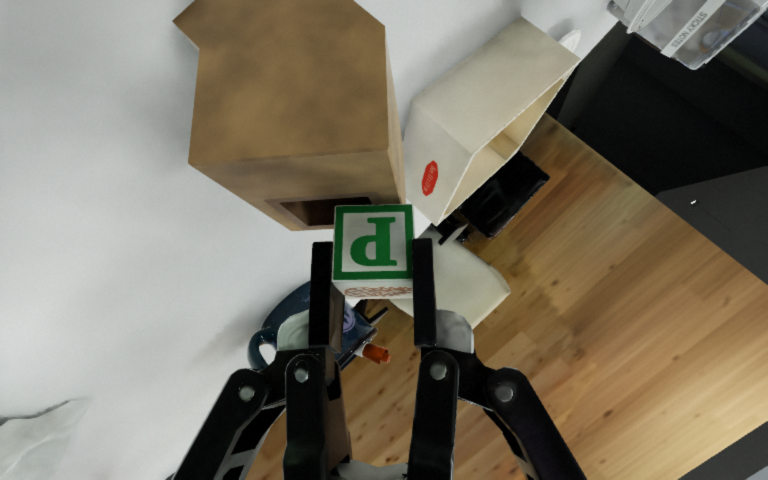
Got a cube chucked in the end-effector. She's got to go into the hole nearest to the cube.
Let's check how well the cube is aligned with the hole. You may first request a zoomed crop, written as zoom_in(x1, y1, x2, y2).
zoom_in(230, 100, 500, 370)
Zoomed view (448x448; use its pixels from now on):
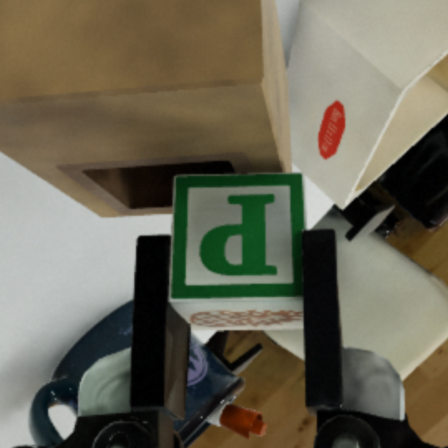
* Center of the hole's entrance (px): (173, 187)
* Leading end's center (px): (242, 199)
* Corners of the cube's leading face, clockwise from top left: (173, 173), (305, 170), (299, 220), (190, 223)
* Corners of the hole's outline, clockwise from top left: (79, 170), (229, 160), (250, 201), (129, 209)
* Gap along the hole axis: 3 mm
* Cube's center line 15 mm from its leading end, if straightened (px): (243, 259)
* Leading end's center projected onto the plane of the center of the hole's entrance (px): (241, 188)
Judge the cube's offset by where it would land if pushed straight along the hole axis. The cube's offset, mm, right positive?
17 mm
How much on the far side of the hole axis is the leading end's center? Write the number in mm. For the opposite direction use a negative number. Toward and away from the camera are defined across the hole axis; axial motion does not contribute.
1
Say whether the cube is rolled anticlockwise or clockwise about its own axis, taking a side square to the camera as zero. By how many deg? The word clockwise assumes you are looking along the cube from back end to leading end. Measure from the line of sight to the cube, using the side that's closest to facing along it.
2.8° anticlockwise
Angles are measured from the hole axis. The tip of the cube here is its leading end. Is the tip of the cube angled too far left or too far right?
Too far right
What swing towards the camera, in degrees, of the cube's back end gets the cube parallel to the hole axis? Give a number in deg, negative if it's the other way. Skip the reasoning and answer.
-8.4
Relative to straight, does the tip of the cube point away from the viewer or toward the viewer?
away
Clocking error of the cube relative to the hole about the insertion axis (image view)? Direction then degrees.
CW 5.6 deg
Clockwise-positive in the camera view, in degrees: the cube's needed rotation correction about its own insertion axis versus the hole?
-5.6°
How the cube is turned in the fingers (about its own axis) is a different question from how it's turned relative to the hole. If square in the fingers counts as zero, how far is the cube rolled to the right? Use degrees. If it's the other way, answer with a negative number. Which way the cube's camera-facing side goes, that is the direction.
5.7
